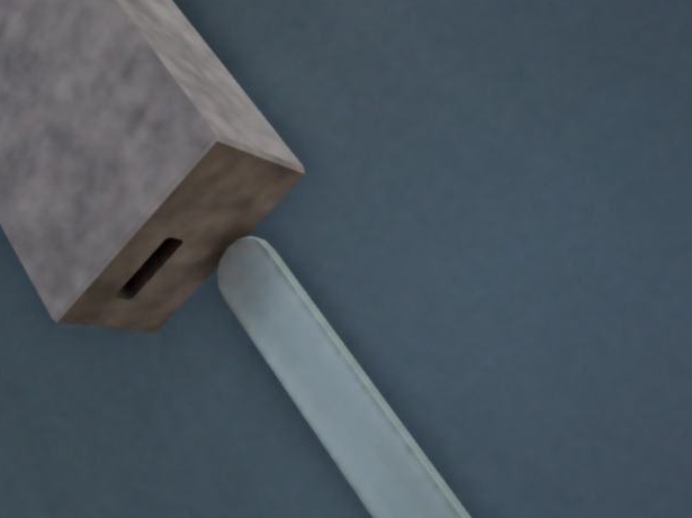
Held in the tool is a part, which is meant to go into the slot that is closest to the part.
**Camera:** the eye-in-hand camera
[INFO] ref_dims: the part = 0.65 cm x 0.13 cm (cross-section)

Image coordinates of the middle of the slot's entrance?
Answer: x=148, y=269
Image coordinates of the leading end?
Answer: x=230, y=248
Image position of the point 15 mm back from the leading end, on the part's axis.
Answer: x=325, y=383
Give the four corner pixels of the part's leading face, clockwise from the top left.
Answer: x=243, y=225, x=253, y=226, x=217, y=270, x=207, y=270
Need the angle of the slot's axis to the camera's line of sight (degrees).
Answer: 59
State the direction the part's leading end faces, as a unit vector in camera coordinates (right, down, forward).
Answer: [-0.53, -0.72, 0.45]
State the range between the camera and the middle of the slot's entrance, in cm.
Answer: 8.4 cm
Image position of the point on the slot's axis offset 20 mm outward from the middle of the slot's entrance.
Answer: x=272, y=464
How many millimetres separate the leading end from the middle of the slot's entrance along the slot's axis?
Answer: 1 mm
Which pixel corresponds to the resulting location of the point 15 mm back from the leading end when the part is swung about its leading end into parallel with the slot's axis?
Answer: x=324, y=383
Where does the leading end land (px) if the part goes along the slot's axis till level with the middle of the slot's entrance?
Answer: x=225, y=240
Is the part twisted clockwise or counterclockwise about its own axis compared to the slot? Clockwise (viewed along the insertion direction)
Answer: counterclockwise
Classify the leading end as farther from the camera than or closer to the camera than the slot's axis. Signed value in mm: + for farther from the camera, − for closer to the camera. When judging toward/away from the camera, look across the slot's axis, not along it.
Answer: 3
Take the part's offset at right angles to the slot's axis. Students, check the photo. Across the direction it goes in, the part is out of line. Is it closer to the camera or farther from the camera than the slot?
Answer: Farther
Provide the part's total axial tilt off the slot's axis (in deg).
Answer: 1
